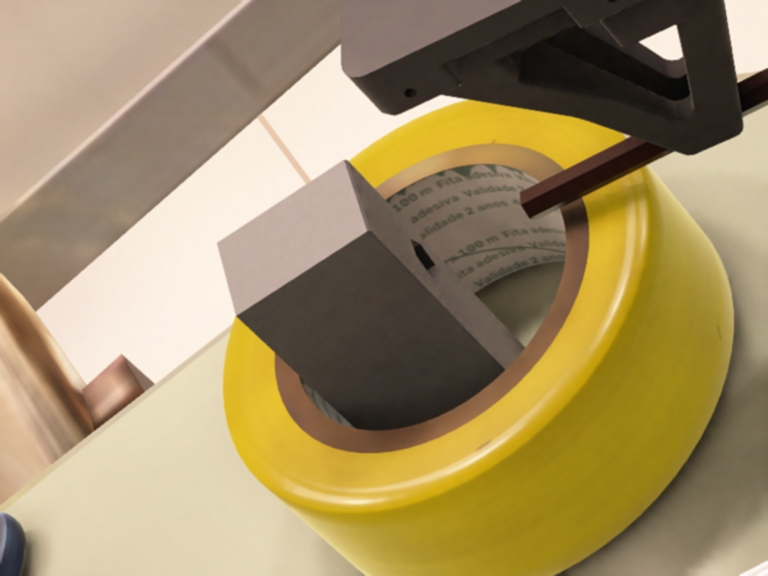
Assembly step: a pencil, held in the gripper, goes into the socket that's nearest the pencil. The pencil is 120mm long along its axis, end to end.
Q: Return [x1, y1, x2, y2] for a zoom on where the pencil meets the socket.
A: [340, 80, 710, 450]
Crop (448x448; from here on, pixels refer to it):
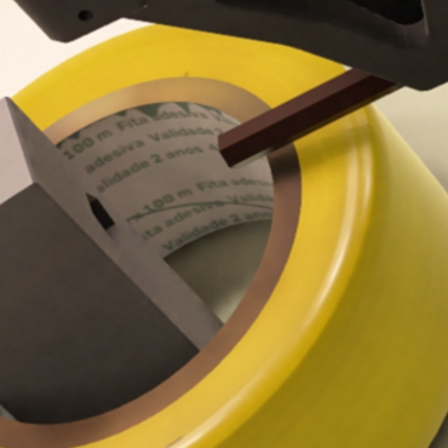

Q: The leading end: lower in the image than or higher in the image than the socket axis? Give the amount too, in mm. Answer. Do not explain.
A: lower, 2.1 mm

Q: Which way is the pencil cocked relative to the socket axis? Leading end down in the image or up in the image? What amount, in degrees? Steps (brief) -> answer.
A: Leading end at [227, 152]
20 mm back along its center line: [315, 108]
If it were straight, that would be at [315, 96]
The difference has a component of 10.2 px down in the image
At about 5.32 px/mm, that's 10.2 / 5.32 = 1.9 mm
Its tail end leans asin(1.9 / 20) = 5° that way, so its leading end points up in the image
Answer: up, 5°

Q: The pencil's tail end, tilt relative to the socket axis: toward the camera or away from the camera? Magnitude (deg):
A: toward, 13°
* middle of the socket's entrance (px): [104, 218]
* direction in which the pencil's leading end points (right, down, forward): [-0.80, 0.40, 0.45]
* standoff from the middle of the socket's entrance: 26.5 mm
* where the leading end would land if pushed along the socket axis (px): [112, 226]
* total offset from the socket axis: 3.5 mm
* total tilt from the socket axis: 14°
